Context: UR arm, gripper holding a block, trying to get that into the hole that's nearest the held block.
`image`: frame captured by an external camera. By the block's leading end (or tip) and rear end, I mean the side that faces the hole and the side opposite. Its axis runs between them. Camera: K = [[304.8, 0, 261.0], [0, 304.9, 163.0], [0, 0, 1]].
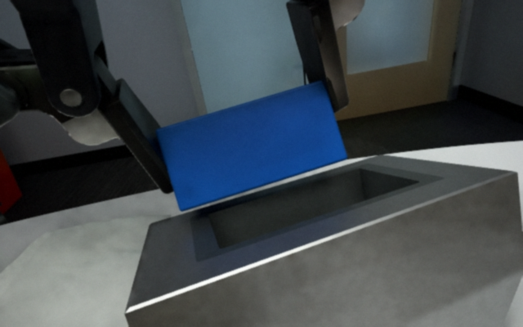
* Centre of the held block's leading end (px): (263, 183)
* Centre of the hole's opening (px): (305, 199)
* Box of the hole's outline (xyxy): [207, 168, 421, 249]
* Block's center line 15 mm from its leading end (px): (251, 145)
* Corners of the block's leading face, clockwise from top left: (179, 212), (194, 203), (326, 161), (349, 159)
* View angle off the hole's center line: 72°
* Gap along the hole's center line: 5 mm
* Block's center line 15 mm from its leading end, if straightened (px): (254, 145)
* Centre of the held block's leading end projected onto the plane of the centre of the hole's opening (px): (266, 195)
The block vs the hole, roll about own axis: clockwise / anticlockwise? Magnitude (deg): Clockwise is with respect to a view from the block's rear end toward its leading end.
10° clockwise
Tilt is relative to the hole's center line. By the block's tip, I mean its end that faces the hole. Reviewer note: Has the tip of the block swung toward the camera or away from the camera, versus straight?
The tip has swung 10° toward the camera.
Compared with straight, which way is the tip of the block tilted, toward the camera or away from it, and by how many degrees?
Toward the camera, 10°
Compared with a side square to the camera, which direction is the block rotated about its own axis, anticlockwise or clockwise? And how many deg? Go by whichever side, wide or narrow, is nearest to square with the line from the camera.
3° anticlockwise
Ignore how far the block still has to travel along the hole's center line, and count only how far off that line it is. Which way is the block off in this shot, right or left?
It's off to the left.
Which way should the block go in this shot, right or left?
It should go right.
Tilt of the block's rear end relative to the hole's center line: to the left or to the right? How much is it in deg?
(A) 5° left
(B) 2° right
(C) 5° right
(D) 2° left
A
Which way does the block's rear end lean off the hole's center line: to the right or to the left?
Left
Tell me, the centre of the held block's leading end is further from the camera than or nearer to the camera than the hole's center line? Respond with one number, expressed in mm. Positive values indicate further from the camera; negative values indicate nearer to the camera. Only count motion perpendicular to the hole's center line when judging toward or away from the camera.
+15
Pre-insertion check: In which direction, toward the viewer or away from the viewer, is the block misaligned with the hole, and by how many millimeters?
Away from the viewer, 15 mm
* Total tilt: 11°
